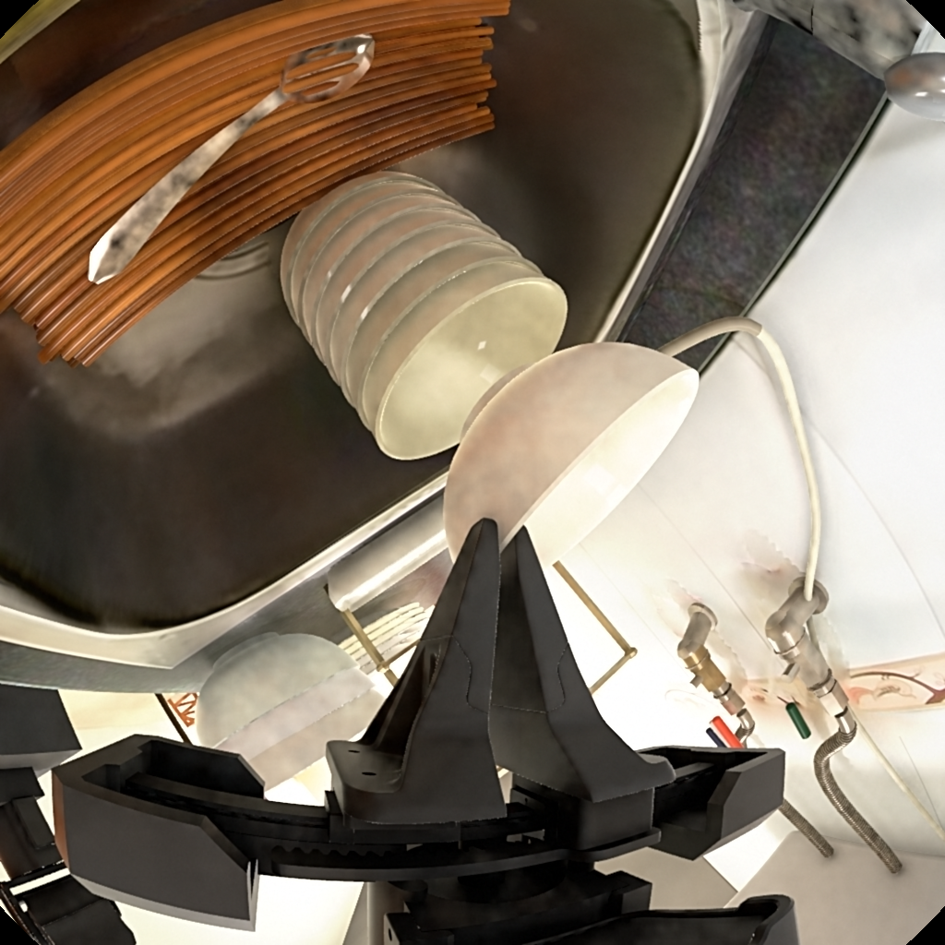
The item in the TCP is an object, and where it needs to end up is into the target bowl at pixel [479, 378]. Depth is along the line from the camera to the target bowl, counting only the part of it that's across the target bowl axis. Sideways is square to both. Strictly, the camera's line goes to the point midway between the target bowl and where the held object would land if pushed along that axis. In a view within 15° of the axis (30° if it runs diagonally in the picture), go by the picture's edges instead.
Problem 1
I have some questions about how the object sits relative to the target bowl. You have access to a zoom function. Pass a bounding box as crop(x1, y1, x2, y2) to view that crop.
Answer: crop(220, 160, 690, 630)
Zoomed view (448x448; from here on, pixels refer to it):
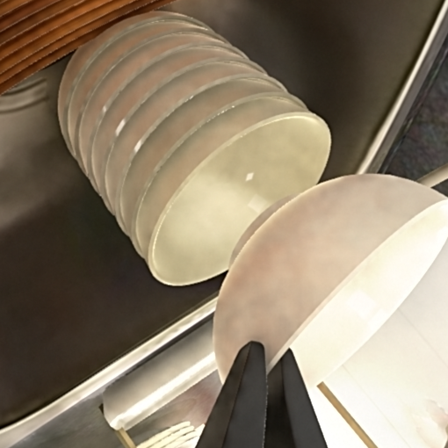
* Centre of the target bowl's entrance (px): (247, 207)
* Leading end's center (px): (273, 240)
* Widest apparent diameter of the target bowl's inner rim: 218 px
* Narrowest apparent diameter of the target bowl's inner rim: 97 px
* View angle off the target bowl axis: 65°
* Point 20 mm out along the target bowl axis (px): (272, 234)
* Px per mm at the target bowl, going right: 2.0
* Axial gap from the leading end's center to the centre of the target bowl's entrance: 30.7 mm
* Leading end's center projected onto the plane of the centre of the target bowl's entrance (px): (230, 193)
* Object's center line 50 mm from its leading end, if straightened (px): (353, 328)
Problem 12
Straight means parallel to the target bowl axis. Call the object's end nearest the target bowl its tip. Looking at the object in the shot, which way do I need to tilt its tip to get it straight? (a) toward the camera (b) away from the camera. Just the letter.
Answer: a
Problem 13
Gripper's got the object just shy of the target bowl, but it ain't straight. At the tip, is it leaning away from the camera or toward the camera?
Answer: Away
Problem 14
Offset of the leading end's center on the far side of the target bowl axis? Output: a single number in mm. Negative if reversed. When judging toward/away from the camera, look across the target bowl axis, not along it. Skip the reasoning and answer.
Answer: -23.7
